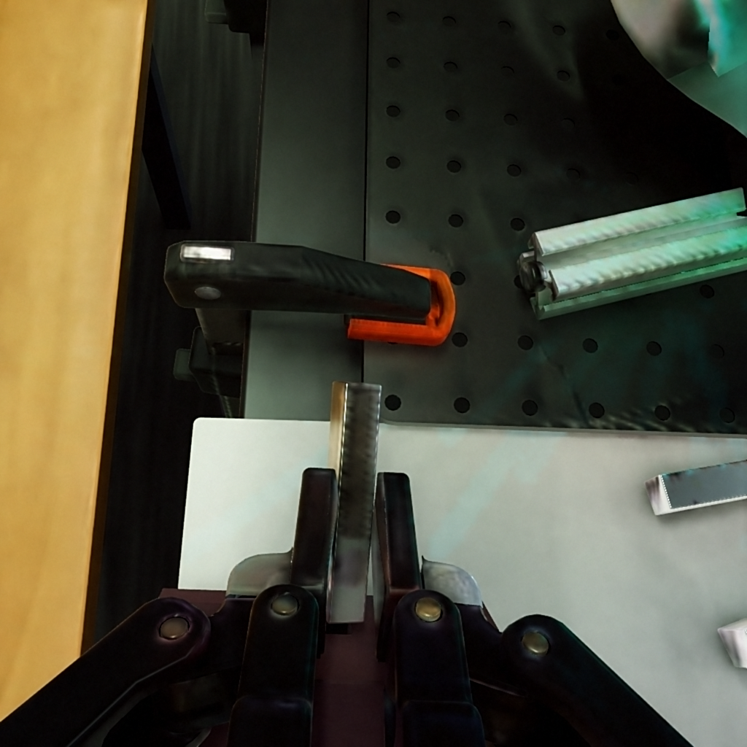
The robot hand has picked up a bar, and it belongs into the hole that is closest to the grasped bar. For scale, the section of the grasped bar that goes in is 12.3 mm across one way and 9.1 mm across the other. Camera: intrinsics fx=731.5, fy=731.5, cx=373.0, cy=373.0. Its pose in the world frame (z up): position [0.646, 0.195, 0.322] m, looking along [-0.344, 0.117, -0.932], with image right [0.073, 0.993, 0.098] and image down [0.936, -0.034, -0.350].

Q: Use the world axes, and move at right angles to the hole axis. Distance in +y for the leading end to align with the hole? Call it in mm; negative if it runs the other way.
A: -3.0

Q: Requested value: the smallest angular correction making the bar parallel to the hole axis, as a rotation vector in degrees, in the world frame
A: [0, 5, 0]

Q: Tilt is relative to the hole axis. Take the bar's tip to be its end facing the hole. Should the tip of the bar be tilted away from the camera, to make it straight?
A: Yes

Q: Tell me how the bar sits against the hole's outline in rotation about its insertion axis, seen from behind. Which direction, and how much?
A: Counterclockwise, 11 degrees

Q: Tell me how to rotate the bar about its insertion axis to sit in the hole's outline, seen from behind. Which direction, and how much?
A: Clockwise, 11 degrees

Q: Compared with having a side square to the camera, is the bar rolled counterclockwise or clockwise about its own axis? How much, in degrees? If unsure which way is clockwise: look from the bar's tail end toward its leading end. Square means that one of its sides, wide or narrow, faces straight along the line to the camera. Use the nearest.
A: counterclockwise, 16°

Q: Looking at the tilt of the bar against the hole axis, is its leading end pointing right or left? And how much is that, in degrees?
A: 0°

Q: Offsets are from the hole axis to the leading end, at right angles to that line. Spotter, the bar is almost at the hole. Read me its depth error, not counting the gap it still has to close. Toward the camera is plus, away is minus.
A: +4.8 mm

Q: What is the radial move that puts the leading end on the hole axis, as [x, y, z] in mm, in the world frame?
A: [-2.6, -3.0, -4.4]

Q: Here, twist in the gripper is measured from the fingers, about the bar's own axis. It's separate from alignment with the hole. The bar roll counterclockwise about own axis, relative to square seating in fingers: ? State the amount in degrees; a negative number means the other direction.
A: 14
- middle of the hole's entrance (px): (326, 619)
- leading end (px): (340, 616)
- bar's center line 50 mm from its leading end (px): (354, 412)
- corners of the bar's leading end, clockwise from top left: (317, 609), (352, 607), (365, 624), (327, 625)
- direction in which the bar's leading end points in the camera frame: [-0.07, 1.00, 0.02]
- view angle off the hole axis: 65°

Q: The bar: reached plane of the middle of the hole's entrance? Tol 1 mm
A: no
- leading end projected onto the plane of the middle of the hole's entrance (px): (339, 629)
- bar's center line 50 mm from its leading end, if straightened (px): (355, 414)
